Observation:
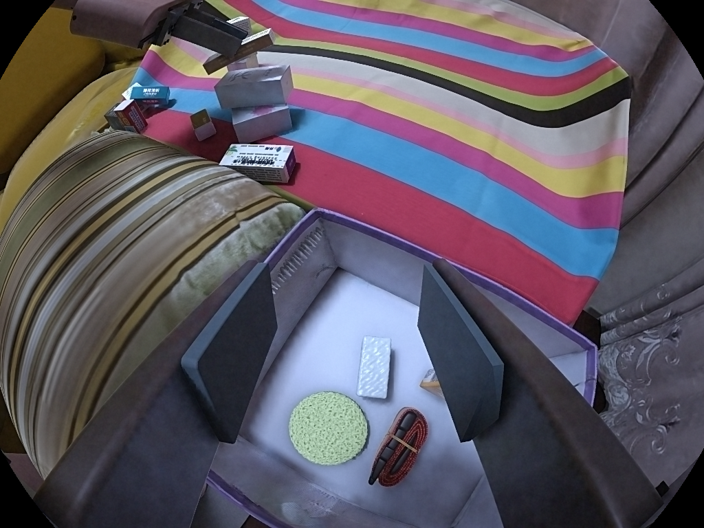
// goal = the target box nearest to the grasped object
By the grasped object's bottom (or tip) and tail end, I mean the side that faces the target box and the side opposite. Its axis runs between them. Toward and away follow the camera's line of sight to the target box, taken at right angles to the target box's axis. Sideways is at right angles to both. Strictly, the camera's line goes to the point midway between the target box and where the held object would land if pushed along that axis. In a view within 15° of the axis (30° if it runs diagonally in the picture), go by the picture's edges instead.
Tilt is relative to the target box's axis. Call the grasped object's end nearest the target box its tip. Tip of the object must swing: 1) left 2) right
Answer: 1
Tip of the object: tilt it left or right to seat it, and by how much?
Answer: Left by 12°
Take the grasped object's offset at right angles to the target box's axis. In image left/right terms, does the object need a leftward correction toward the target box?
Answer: No
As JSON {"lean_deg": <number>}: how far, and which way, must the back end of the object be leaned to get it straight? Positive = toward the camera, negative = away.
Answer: {"lean_deg": 6}
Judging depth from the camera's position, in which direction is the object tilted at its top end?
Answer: Away from the camera's position
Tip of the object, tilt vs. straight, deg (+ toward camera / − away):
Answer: 6°
